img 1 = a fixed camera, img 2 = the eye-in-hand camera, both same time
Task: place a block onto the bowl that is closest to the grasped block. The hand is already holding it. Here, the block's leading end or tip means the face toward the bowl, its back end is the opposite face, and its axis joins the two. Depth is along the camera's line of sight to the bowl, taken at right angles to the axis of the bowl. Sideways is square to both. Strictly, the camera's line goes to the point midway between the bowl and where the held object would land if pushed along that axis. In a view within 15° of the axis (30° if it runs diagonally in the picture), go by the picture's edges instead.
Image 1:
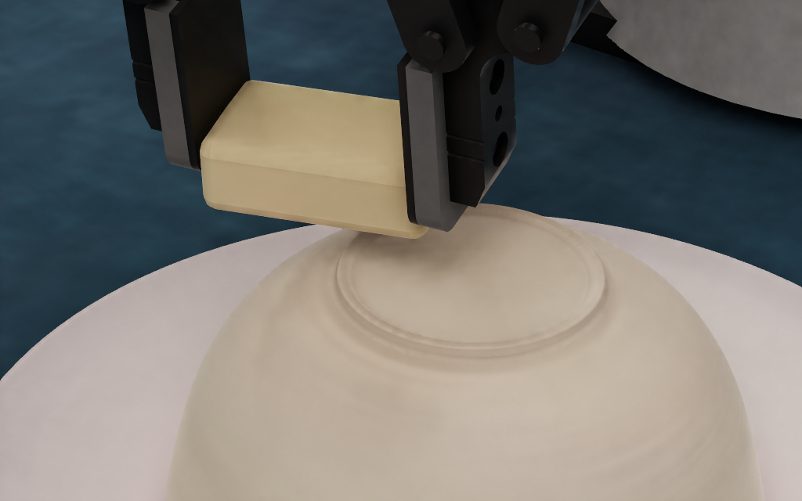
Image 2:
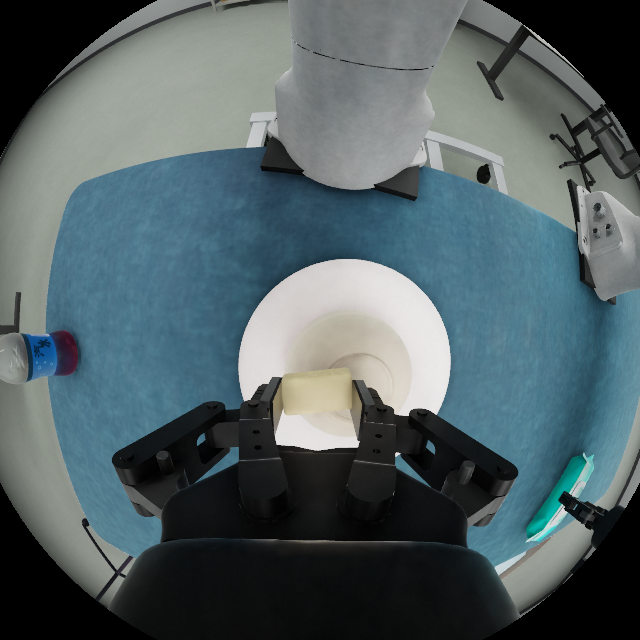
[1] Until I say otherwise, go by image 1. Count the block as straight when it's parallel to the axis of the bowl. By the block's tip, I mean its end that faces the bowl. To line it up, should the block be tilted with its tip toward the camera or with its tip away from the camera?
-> Tilt it 4° with its tip toward the camera.

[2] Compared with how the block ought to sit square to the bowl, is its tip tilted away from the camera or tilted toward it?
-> Away from the camera

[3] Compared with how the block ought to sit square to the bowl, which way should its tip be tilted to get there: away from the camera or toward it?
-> Toward it

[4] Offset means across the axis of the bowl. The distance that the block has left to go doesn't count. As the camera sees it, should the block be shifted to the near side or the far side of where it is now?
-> the near side

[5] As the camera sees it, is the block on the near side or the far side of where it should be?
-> the far side

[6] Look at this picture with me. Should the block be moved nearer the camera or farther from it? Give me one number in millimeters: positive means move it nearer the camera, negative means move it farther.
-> +14.6 mm

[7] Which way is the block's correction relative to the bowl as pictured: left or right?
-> Right

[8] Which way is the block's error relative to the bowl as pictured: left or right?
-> Left

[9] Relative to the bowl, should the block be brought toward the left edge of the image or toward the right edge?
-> It should be brought toward the right edge.

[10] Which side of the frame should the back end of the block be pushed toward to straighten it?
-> Right

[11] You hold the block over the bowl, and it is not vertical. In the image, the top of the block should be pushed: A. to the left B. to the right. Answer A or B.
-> B

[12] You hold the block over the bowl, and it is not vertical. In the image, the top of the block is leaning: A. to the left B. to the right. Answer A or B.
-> A

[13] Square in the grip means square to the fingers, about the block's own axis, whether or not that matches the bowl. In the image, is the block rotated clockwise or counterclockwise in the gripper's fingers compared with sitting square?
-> counterclockwise
